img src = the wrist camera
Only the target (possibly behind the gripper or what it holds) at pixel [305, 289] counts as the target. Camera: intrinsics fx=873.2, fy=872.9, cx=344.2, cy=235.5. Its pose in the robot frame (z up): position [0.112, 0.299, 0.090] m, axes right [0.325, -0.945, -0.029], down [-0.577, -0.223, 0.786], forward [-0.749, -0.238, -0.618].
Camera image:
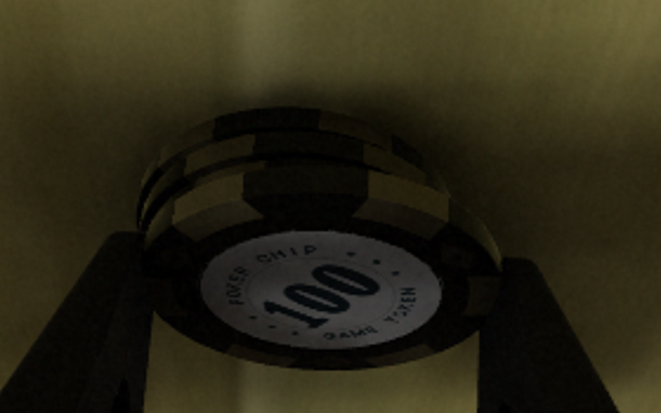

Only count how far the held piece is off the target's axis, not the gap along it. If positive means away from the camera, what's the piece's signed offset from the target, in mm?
-7.9 mm
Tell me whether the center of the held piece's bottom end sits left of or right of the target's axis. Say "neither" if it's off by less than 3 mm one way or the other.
neither
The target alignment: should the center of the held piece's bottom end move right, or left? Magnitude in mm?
Left, 1.8 mm
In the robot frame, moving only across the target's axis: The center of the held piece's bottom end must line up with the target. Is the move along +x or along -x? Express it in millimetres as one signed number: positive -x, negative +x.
8.1
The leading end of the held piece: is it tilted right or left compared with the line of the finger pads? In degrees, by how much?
0°
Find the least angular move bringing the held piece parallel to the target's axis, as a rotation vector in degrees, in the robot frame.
[-2, 5, 0]
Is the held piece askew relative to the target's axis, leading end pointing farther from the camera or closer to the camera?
Closer
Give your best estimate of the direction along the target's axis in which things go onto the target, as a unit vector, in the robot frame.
[0.00, 0.00, -1.00]
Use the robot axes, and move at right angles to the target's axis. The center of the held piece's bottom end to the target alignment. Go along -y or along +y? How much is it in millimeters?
-y, 0.4 mm
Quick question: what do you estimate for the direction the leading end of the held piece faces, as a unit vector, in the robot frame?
[0.08, 0.03, -1.00]
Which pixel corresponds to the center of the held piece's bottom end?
(321, 272)
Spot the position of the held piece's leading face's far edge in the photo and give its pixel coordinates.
(315, 348)
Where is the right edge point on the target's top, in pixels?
(469, 299)
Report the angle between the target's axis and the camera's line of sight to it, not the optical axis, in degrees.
55°
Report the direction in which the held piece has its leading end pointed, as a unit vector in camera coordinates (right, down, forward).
[0.02, -0.84, 0.54]
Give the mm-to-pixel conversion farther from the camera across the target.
4.6
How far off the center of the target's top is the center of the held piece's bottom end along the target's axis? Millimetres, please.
2.9 mm
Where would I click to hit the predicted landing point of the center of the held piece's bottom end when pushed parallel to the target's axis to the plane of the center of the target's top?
(323, 251)
